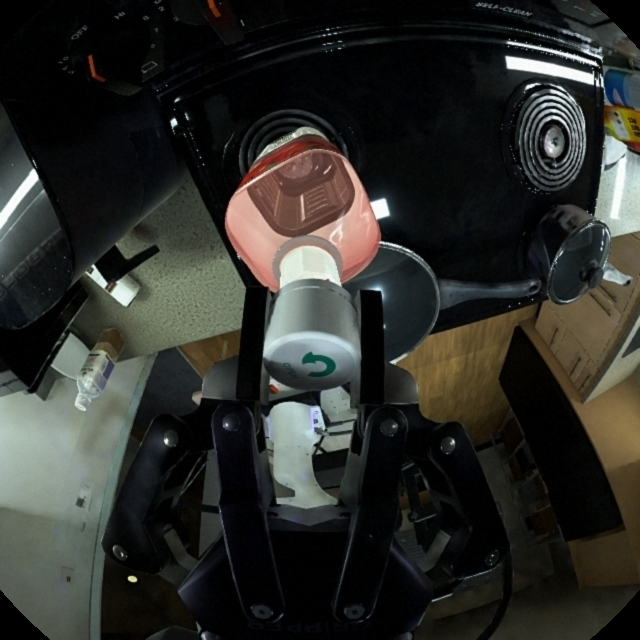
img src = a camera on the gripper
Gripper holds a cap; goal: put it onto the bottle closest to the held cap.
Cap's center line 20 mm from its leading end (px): (312, 359)
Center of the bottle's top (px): (310, 297)
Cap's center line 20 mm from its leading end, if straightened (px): (317, 355)
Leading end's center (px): (313, 313)

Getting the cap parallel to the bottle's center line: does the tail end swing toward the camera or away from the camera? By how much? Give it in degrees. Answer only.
Toward, 3.8 degrees

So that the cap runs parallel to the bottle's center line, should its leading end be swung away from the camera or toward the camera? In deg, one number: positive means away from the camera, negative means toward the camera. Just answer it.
+3.8

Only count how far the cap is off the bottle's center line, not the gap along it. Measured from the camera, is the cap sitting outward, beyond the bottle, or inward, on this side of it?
Inward

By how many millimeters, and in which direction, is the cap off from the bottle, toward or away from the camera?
4.0 mm toward the camera
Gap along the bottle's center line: 0.0149 m

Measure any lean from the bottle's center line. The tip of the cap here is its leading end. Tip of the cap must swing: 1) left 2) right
1
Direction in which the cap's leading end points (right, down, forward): [0.00, -0.71, 0.71]
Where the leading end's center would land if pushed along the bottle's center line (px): (310, 289)
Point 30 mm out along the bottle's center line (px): (315, 353)
